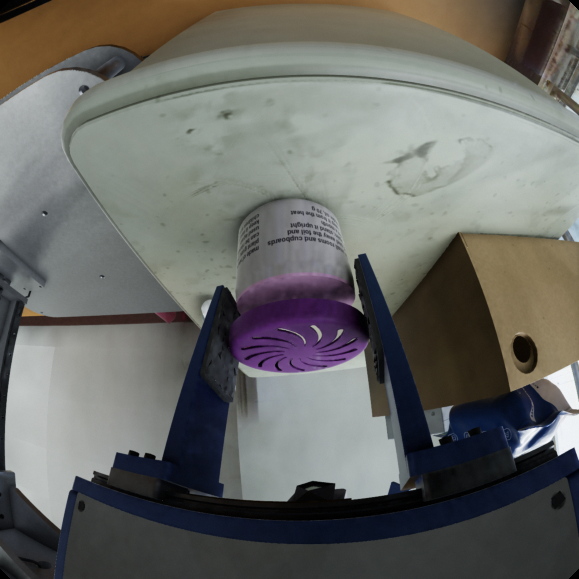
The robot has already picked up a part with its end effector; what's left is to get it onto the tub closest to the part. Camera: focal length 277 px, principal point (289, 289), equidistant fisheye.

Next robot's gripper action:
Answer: Tilt the part's back end 7° away from the viewer, pivoting on its leading end. Then guide it straight on.
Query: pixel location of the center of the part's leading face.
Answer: (298, 335)
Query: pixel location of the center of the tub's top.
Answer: (296, 305)
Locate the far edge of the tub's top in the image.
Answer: (298, 326)
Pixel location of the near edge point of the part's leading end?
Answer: (295, 298)
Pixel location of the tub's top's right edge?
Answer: (355, 299)
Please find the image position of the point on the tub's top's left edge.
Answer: (237, 311)
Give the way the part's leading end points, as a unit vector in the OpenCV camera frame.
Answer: [-0.05, -0.82, 0.57]
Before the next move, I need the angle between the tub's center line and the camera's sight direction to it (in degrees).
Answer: 66°
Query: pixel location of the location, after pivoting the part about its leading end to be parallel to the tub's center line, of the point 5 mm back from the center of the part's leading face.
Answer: (299, 346)
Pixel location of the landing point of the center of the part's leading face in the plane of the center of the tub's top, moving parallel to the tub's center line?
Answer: (295, 305)
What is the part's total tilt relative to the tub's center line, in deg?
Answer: 7°
